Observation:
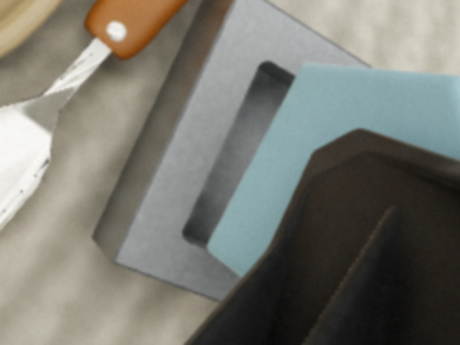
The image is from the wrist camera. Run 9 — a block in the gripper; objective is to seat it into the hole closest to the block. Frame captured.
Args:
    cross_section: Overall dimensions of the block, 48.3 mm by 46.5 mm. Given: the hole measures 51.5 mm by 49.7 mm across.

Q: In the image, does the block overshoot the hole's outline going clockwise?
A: Yes.

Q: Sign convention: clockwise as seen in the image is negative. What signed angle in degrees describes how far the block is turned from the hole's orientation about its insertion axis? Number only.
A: -3

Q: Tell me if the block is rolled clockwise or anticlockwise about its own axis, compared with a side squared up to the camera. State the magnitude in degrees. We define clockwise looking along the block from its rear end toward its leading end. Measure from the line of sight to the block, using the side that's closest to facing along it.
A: 6 deg clockwise

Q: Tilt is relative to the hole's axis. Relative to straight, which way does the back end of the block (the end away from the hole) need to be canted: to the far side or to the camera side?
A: Camera side

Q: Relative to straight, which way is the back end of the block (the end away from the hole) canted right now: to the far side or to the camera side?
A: Far side

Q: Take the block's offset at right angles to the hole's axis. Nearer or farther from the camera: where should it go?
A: farther

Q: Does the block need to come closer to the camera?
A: No.

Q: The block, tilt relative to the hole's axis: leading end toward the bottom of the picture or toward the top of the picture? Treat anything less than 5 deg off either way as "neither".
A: neither

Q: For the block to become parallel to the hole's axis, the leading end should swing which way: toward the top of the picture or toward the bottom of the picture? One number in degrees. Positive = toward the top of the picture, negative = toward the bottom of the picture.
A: -3

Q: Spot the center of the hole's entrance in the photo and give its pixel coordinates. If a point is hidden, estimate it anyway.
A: (300, 185)

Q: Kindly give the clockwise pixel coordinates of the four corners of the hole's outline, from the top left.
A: (263, 56), (405, 140), (333, 300), (178, 238)

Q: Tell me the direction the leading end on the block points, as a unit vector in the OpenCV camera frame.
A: [-0.49, -0.23, 0.84]

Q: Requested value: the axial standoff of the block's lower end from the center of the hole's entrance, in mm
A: 24.4

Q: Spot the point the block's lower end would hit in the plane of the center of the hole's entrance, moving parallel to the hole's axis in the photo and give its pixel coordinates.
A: (289, 184)

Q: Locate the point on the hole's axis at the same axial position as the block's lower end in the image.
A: (341, 198)

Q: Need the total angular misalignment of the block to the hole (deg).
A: 4
